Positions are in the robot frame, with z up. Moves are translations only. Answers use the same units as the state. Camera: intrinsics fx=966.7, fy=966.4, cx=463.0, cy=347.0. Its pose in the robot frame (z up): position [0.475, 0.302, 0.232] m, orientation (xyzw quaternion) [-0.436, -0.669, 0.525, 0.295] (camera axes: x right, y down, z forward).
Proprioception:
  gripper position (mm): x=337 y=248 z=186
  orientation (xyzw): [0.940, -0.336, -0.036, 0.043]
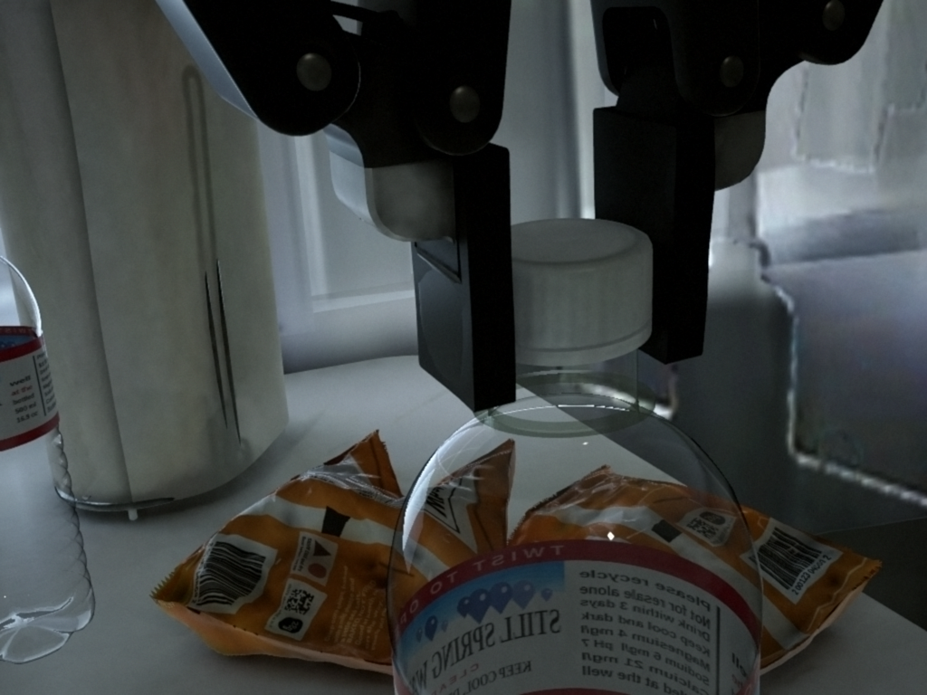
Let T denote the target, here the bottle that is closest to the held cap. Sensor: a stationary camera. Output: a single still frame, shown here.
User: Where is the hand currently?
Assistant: x=337 y=248 z=186
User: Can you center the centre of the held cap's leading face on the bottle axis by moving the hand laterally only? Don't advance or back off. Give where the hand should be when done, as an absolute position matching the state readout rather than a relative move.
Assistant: x=337 y=248 z=186
